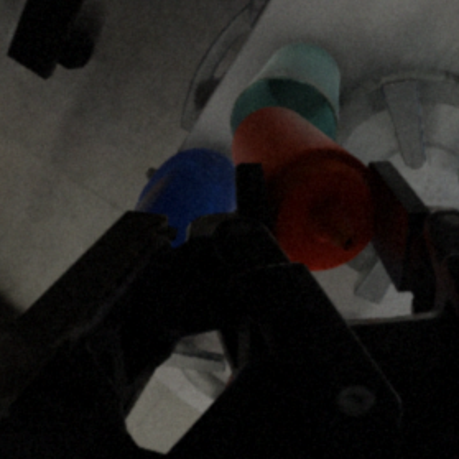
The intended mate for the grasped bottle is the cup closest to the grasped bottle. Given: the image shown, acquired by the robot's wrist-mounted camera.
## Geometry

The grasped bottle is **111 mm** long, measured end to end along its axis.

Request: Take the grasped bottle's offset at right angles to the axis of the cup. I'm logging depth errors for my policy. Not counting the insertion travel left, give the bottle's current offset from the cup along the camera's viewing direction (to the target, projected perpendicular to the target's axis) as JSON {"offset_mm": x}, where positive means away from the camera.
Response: {"offset_mm": 2.0}
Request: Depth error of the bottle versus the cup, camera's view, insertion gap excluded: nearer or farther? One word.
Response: farther
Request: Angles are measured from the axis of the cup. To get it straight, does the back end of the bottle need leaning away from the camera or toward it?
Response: Away from the camera
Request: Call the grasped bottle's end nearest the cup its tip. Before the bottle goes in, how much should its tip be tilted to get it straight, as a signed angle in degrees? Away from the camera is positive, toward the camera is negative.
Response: -20°
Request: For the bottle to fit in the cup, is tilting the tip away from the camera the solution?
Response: No
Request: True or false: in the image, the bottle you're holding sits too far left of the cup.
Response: True
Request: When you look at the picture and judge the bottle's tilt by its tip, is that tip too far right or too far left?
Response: The tip is too far left.
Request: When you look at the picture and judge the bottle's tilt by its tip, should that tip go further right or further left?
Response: The tip should go further right.
